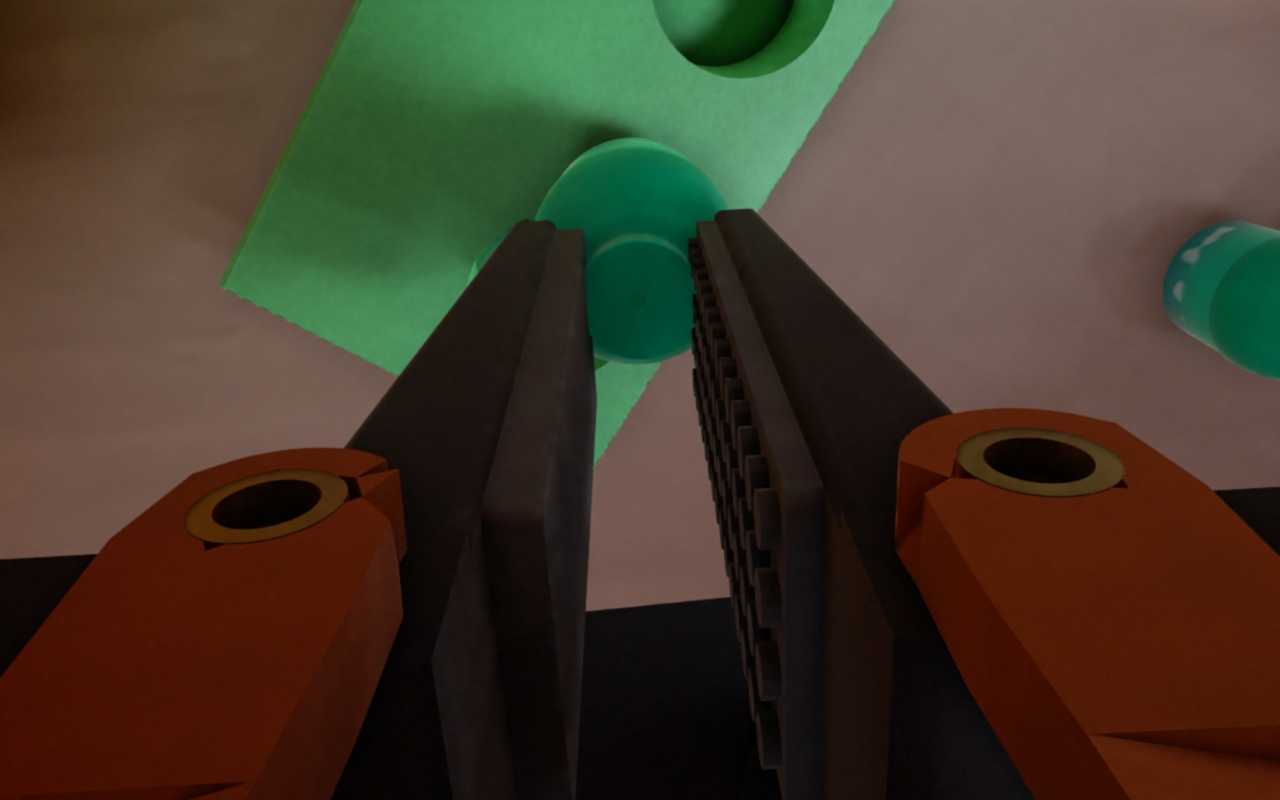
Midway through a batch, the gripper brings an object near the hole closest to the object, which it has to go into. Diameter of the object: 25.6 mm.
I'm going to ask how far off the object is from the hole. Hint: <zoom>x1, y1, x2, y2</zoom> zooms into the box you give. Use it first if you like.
<zoom>290, 0, 910, 620</zoom>
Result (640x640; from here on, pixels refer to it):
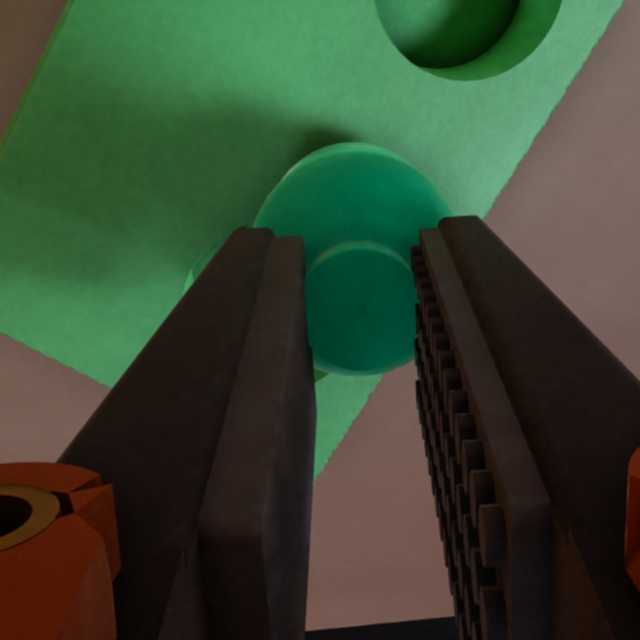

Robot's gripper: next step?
Tilt the object's back end 4 degrees right, pivoting on its leading end. Shift the object 11.4 mm left and 14.0 mm toward the bottom of the picture. Then push it straight in.

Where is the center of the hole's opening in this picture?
[271, 310]

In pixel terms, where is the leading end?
[353, 230]

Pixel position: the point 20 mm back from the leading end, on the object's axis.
[356, 263]

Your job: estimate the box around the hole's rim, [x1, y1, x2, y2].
[182, 222, 359, 393]

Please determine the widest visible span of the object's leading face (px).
174 px

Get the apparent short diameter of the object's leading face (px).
172 px

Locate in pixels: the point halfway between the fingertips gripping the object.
[361, 330]

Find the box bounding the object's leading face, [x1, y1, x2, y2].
[266, 141, 440, 314]

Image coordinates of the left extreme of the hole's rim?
[182, 312]

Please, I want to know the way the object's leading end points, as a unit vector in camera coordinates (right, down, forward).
[-0.03, -0.36, 0.93]

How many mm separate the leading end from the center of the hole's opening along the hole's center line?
10.4 mm

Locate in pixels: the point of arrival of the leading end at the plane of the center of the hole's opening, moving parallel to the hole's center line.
[347, 215]

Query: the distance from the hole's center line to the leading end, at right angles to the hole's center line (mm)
18.1 mm
